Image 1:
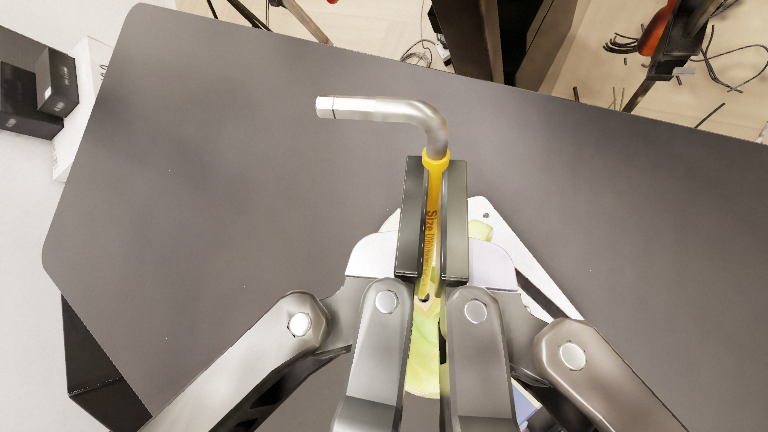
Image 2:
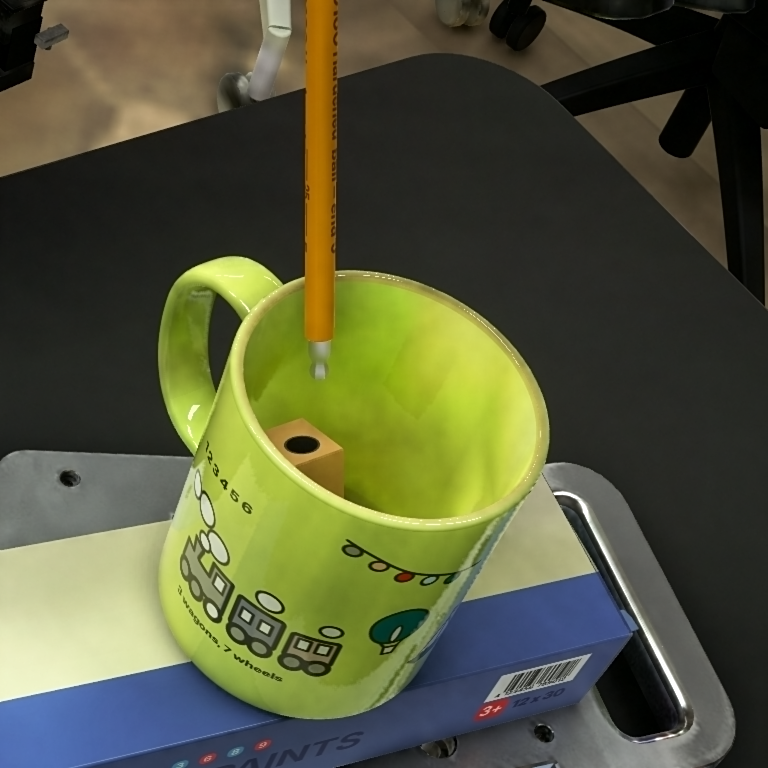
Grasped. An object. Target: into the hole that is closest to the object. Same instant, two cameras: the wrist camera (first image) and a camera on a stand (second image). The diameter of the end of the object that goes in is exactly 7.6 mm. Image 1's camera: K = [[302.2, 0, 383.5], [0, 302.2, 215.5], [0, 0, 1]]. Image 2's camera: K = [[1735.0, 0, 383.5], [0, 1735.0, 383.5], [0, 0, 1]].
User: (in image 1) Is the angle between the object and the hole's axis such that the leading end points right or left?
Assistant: left

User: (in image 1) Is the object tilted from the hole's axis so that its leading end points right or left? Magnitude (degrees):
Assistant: left, 6.2 degrees
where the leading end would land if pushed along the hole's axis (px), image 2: (320, 447)
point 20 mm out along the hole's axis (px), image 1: (421, 288)
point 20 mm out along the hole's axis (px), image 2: (300, 378)
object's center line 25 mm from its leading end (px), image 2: (319, 286)
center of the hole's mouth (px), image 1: (423, 296)
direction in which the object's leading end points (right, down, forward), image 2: [-0.02, 0.92, 0.39]
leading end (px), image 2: (319, 377)
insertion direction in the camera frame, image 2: [0.00, 0.88, 0.48]
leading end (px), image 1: (421, 296)
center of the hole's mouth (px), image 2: (302, 444)
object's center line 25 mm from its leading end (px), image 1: (422, 284)
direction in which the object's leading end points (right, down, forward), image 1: [0.08, 0.51, 0.86]
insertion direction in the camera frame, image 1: [0.19, 0.49, 0.85]
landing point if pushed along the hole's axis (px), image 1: (423, 303)

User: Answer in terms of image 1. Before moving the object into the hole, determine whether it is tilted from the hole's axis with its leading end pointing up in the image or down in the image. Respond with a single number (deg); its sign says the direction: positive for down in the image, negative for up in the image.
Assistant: 0.6

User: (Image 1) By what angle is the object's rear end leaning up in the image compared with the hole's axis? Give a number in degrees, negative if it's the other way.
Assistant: 0.6

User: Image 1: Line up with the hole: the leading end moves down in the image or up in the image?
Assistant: up

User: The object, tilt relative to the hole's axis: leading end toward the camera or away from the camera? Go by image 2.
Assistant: toward

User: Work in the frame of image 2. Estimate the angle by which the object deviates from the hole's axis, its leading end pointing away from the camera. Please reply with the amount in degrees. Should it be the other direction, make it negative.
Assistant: -6.1

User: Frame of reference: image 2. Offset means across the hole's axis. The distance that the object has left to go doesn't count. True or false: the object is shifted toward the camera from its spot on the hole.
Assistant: True
